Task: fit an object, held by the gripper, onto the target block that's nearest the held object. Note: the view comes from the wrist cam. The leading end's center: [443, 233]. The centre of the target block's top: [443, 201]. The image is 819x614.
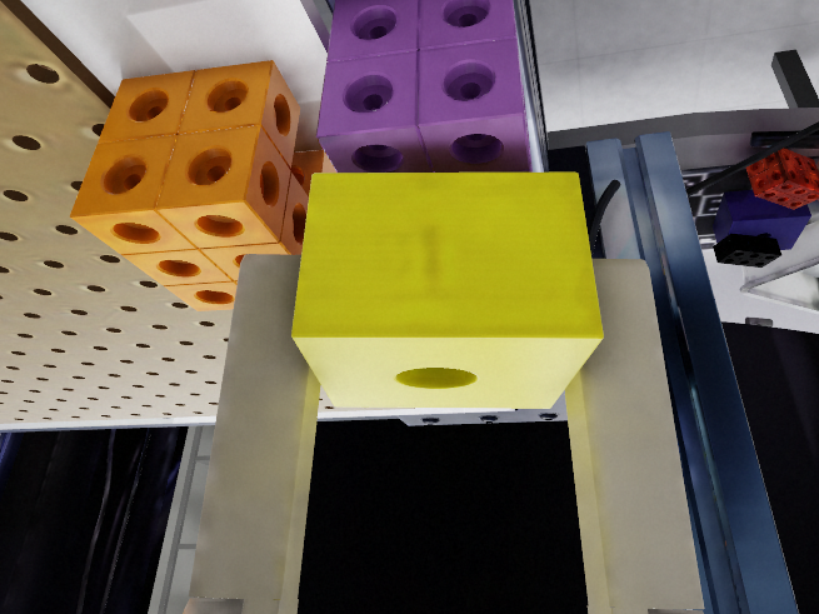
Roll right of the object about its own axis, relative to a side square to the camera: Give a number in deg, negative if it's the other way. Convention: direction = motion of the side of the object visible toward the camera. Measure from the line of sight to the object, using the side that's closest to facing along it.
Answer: 1
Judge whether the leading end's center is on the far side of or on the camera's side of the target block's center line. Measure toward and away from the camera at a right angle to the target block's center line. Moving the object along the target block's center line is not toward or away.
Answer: camera's side
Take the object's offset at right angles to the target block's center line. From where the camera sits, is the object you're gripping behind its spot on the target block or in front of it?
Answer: In front
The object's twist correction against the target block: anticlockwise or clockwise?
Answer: The twist correction is anticlockwise.
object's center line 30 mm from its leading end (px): [444, 379]
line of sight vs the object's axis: 64°
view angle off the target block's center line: 61°
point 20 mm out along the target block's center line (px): [444, 285]
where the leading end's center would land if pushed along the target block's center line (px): [442, 196]
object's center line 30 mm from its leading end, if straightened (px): [444, 378]
